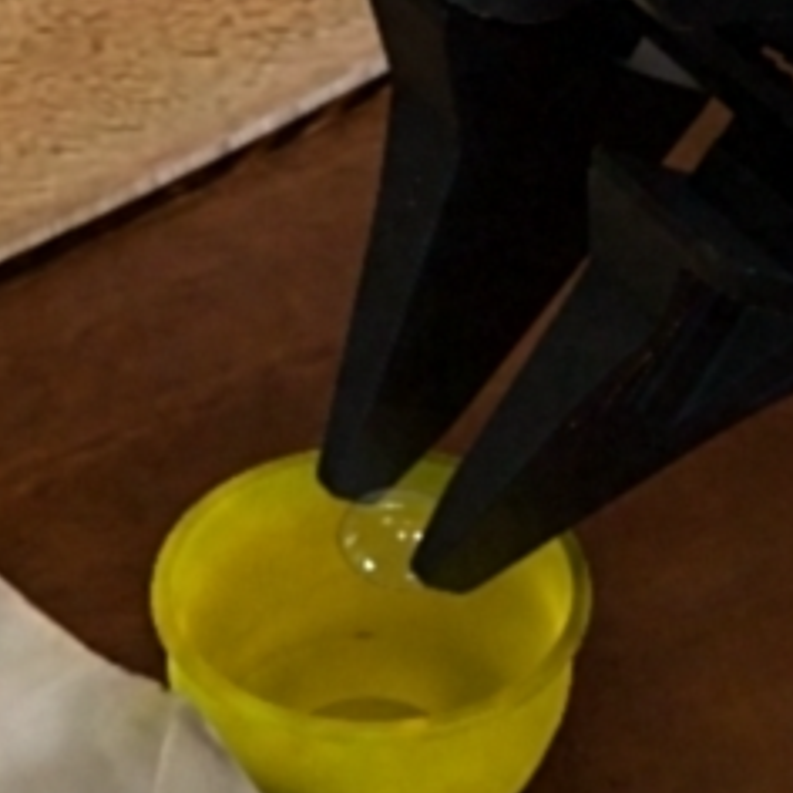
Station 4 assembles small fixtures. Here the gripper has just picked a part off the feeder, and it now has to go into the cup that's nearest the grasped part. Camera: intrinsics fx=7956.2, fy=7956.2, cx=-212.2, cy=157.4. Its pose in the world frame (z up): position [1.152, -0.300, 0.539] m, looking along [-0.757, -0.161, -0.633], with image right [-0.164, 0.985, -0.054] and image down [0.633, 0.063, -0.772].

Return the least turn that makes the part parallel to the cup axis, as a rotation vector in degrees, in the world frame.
[6, 7, 0]

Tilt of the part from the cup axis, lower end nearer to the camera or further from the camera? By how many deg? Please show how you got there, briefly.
If it were straight, the part would be seen about 48° from end-on
It's seen about 55° from end-on
Its tail end leans 55 - 48 = 7° further from the camera, so its lower end points nearer to the camera
So: Nearer, 7 degrees

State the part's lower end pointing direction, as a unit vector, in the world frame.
[0.13, -0.11, -0.99]

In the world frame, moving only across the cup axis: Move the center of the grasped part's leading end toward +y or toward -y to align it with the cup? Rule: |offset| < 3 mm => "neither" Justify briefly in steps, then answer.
Move to the right ≈ -4.2 mm, along [-0.11, 0.99, 0.00]
Move further from the camera ≈ -1.3 mm, along [-0.99, -0.11, 0.00]
y: -4.2 × 0.99 + -1.3 × -0.11 = -4.0 mm
So: -y

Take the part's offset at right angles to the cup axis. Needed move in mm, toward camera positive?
1.3 mm

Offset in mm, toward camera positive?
-1.3 mm

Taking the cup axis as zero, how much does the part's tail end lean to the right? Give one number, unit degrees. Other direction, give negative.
7

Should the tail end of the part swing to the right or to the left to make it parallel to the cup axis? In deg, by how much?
Left, 7 degrees

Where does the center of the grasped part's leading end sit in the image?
(401, 558)

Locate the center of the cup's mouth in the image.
(370, 584)

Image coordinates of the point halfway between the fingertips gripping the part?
(398, 545)

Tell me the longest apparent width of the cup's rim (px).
400 px

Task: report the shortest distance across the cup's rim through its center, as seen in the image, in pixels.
264 px

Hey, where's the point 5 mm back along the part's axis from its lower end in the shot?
(405, 528)

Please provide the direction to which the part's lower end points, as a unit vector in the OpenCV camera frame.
[-0.08, 0.84, 0.54]

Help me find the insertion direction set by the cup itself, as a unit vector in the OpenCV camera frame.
[0.05, 0.77, 0.63]

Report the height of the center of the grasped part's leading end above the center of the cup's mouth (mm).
3.7 mm

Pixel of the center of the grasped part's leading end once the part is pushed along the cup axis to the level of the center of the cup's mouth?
(401, 578)

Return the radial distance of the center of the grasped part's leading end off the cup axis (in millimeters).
4.4 mm
